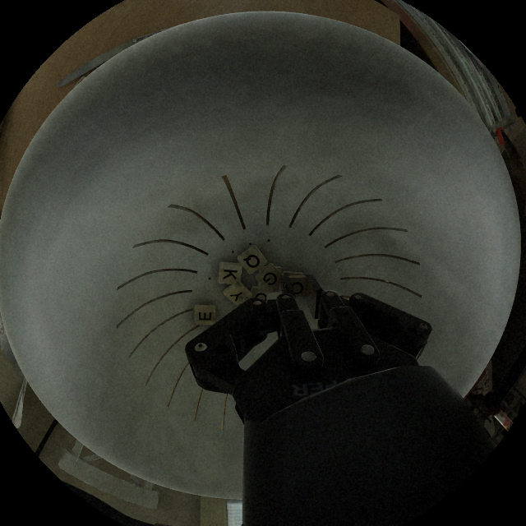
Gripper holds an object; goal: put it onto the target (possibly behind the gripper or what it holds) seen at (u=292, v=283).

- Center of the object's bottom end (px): (295, 285)
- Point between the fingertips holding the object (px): (295, 285)
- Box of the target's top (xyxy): [280, 272, 304, 293]
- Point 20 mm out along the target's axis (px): (298, 292)
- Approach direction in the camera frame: [-0.10, -0.29, 0.95]
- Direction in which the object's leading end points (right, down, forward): [-0.02, -0.33, 0.94]
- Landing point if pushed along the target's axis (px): (293, 282)
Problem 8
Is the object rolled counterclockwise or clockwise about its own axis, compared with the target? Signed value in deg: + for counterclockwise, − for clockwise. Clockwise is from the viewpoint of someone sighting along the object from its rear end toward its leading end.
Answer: 8
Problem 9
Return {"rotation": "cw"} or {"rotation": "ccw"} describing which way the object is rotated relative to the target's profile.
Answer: {"rotation": "ccw"}
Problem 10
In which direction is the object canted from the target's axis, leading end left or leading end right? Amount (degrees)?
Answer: 4° right
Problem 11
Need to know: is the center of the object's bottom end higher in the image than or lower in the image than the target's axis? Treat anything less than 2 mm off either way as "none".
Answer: none
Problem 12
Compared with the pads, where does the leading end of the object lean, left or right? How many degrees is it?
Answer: Unclear from this view: somewhere between 30° left and 13° right. I'd look again from closer, or from another side.
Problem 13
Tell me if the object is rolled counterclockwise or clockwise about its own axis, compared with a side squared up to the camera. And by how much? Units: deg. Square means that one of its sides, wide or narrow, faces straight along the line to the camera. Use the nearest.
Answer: 22° clockwise
